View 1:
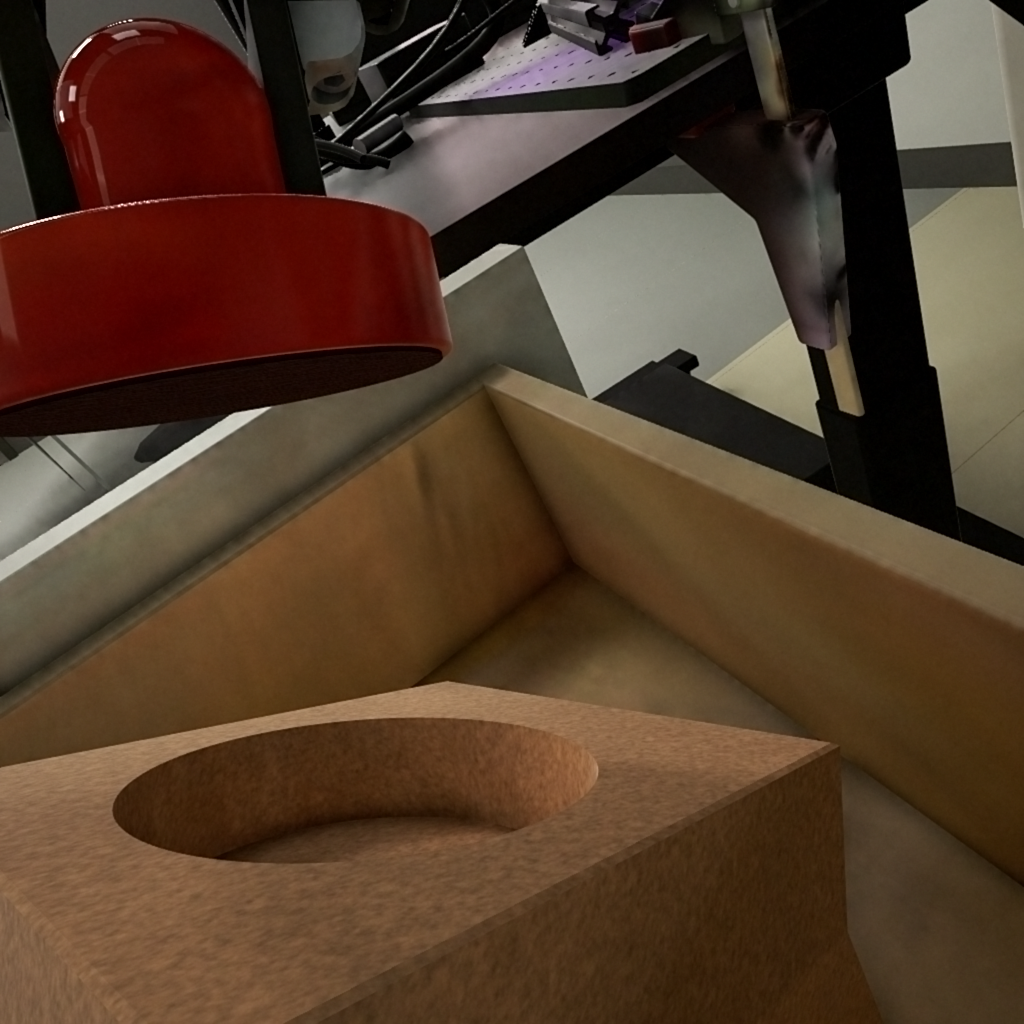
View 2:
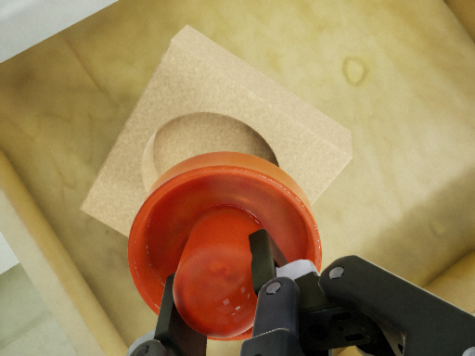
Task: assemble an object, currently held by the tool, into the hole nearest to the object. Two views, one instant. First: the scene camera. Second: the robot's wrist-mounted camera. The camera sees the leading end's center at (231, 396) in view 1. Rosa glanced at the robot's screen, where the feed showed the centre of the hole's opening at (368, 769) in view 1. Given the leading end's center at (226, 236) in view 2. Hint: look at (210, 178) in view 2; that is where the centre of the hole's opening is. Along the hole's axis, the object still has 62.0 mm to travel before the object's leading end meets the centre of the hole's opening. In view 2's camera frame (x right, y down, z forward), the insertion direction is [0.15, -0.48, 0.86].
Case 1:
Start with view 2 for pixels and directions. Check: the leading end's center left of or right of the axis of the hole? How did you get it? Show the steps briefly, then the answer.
Leading end at (226, 236), hole at (210, 178)
Gap along the axis ≈ 62.0 mm
Pushed straight in, it lands at (247, 168)
Its miss has a component of 31.1 px right
Scale that way ≈ 1.9 px/mm
Offset = 31.1 / 1.9 = 16.4 mm
=> Right
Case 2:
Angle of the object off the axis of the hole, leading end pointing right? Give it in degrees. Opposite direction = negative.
-4
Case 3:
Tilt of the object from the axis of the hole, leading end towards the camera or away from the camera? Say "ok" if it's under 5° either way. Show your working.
Leading end at (226, 236)
50 mm back along its center line: (219, 302)
If it were straight, that would be at (200, 323)
The difference has a component of 23.4 px towards the camera
At about 2.23 px/mm, that's 23.4 / 2.23 = 10.5 mm
Its rear end leans asin(10.5 / 50) = 12° that way, so its leading end points away from the camera
=> Away
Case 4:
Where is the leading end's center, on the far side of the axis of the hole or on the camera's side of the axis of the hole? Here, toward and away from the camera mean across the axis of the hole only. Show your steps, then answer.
View 2: leading end at (226, 236), hole at (210, 178)
View 1: leading end at (231, 396), hole at (368, 769)
Let g be the gap along the axis, d the offset away from view 2's camera, and s the offset to the right in view 2
s ≈ 16.4 mm
In view 2 it looks 19.8 mm out along the axis: 0.52 g + 0.85 d - 0.05 s = 19.8
In view 1 it looks 59.9 mm out along the axis: 0.96 g + 0.2 d + 0.18 s = 59.9
Solving: g = 62.2 mm, d = -13.8 mm
=> Camera's side
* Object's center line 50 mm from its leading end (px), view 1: (159, 81)
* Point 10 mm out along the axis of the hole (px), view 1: (367, 708)
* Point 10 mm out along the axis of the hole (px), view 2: (206, 187)
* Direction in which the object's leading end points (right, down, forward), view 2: [0.02, -0.32, 0.95]
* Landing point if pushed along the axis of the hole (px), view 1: (234, 778)
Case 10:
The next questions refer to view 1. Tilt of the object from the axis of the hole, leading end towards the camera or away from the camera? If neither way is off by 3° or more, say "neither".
Away
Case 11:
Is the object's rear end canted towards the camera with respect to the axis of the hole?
Yes
